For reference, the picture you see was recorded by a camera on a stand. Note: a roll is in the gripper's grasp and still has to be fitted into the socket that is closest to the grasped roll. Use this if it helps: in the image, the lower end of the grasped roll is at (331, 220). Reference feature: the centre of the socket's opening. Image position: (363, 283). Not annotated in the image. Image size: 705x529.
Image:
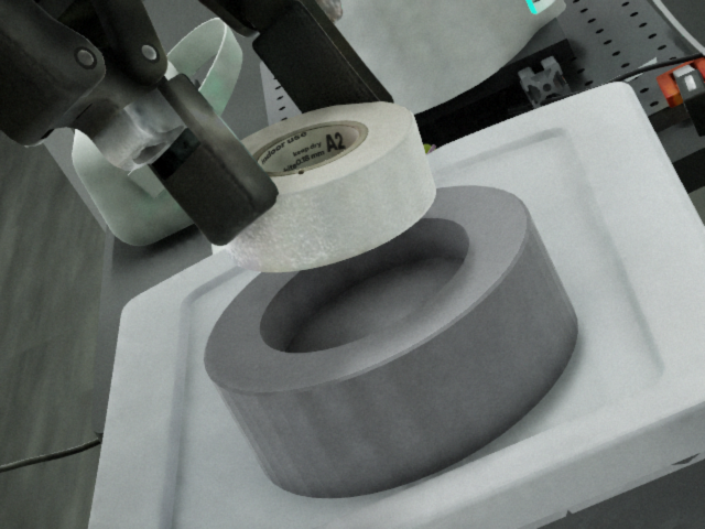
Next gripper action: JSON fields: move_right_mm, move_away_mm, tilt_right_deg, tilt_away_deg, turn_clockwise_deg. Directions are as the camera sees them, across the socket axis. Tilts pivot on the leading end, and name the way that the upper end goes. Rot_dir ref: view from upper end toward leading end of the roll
{"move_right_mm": -0.1, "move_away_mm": -0.9, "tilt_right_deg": -8, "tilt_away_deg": 0, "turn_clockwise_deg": 0}
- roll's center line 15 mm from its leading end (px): (313, 166)
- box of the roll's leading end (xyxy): [228, 170, 436, 273]
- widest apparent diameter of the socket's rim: 230 px
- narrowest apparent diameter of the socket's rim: 93 px
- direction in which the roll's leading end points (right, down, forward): [0.29, 0.87, 0.39]
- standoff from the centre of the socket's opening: 0.019 m
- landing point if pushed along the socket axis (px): (363, 281)
